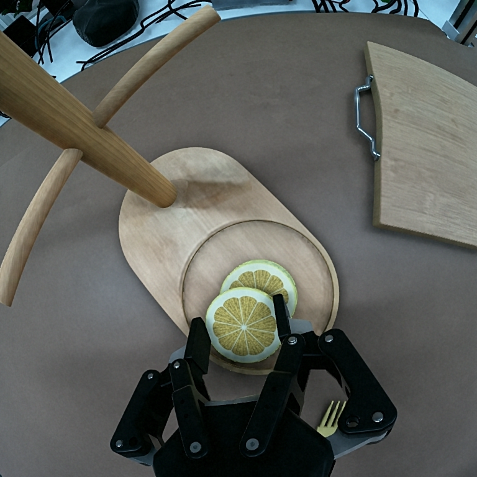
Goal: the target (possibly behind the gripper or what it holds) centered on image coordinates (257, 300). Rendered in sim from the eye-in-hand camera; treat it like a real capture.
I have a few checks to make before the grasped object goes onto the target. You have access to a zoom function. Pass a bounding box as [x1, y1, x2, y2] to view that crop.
[130, 210, 340, 420]
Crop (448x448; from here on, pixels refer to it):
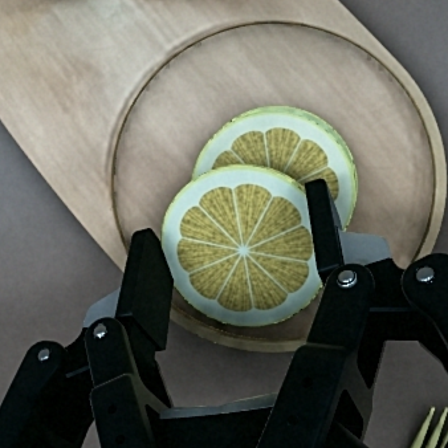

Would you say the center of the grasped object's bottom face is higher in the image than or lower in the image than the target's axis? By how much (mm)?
lower, 17.7 mm

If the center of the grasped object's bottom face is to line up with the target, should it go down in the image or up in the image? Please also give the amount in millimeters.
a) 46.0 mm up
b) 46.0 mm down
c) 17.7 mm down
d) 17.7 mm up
d

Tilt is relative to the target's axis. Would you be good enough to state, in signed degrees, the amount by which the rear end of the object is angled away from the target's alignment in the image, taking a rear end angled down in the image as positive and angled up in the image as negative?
+6°

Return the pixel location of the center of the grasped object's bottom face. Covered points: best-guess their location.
(245, 246)

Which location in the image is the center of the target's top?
(272, 193)

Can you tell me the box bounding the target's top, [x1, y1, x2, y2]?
[190, 110, 354, 273]

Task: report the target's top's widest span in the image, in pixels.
166 px

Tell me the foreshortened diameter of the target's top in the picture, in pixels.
162 px

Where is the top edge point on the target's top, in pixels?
(272, 109)

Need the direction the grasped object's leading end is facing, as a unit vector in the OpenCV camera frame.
[0.20, 0.02, 0.98]

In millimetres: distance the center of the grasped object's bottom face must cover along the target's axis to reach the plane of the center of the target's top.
Unclear when looking along the axis: roughly 0 to 10 mm. A look from the side would help.

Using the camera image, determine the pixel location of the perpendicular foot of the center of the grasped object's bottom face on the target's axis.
(271, 195)

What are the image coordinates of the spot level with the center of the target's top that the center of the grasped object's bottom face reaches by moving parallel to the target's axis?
(247, 242)
